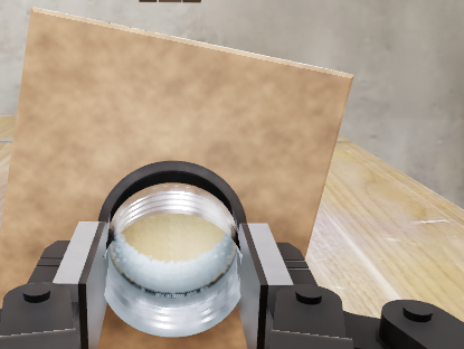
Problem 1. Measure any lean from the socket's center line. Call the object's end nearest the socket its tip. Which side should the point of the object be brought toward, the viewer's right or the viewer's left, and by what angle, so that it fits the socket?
The viewer's left, 2°
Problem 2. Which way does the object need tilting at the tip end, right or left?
Left
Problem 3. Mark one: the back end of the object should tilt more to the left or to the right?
right
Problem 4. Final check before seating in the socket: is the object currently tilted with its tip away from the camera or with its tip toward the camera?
It is tilted with its tip 9° toward the camera.
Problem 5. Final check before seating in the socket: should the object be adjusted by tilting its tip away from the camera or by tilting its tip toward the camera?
It should be adjusted by tilting its tip 9° away from the camera.
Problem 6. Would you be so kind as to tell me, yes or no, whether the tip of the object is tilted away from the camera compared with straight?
No
